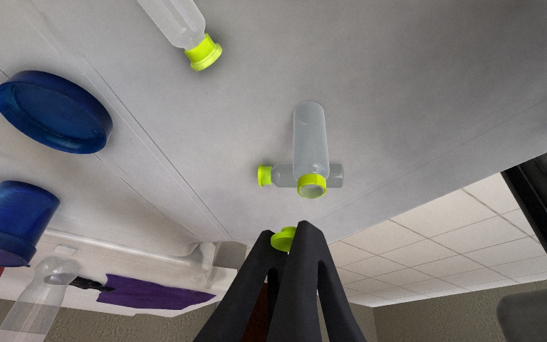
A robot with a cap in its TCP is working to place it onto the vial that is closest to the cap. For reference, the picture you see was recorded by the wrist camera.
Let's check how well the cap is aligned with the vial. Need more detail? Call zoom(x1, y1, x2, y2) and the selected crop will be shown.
zoom(250, 150, 360, 260)
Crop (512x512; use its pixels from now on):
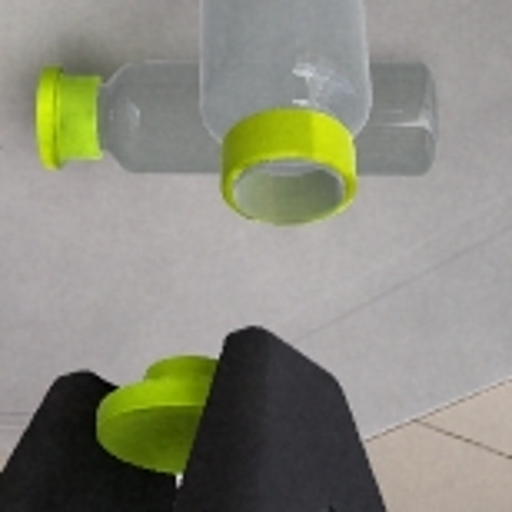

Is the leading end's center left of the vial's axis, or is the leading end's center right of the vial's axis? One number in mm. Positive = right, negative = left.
-9.2

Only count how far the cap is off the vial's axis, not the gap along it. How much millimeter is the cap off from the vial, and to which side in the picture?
9.2 mm to the left

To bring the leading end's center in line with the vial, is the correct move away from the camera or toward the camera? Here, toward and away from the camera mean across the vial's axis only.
Away

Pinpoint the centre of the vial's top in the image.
[288, 192]

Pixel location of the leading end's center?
[196, 376]

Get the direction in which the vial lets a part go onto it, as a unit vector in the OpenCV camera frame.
[0.06, -0.80, 0.60]

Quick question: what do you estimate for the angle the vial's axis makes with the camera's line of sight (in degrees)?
57°

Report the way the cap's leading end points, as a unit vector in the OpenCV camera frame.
[0.08, -0.81, 0.59]

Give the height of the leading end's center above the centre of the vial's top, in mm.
22.4 mm

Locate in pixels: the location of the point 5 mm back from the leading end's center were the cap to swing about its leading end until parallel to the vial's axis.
[195, 427]

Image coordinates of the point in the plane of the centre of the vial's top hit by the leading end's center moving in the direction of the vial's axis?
[200, 175]

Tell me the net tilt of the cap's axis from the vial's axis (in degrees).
1°
